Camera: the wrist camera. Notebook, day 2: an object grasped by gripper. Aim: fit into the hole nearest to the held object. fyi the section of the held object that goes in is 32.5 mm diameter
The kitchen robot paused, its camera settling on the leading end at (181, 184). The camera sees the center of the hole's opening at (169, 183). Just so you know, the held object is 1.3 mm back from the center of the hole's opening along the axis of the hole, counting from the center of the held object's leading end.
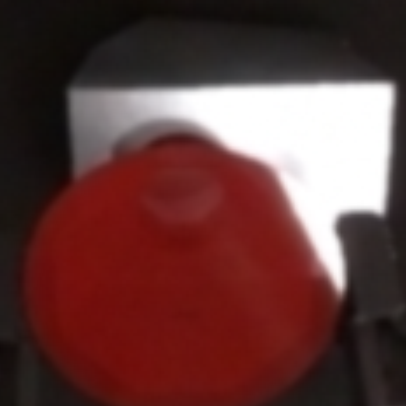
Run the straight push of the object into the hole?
No. Tilt the object's rear end 5° further from the camera, pivoting on its leading end. Move the object 2.9 mm to the left. Then push it straight in.

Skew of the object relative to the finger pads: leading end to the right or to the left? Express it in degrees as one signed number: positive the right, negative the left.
0
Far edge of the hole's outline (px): (171, 243)
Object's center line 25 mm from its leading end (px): (182, 220)
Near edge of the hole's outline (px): (168, 117)
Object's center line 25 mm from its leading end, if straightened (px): (183, 229)
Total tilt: 5°
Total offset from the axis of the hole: 2.9 mm
